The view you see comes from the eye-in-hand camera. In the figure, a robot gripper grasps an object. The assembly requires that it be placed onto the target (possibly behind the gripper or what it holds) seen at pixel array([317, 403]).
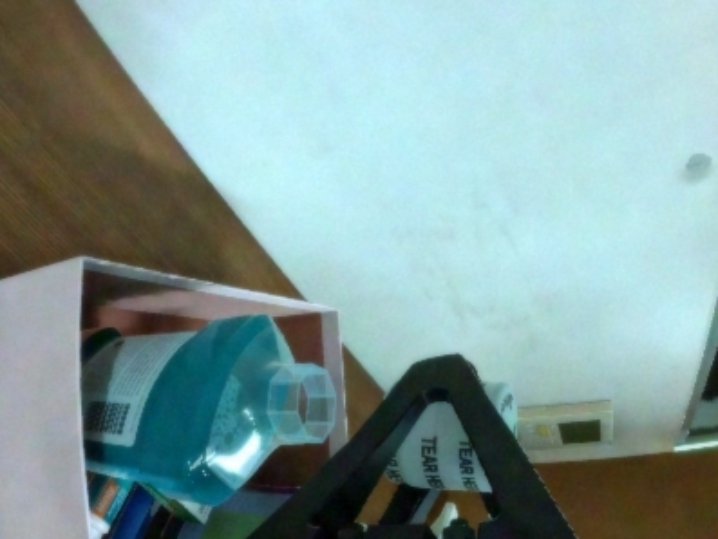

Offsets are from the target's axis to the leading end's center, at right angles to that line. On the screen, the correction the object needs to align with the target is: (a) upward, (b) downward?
(a) upward
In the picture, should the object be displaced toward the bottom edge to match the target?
No
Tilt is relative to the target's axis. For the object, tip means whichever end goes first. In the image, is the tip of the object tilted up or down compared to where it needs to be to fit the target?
up
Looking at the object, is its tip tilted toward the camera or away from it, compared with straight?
away
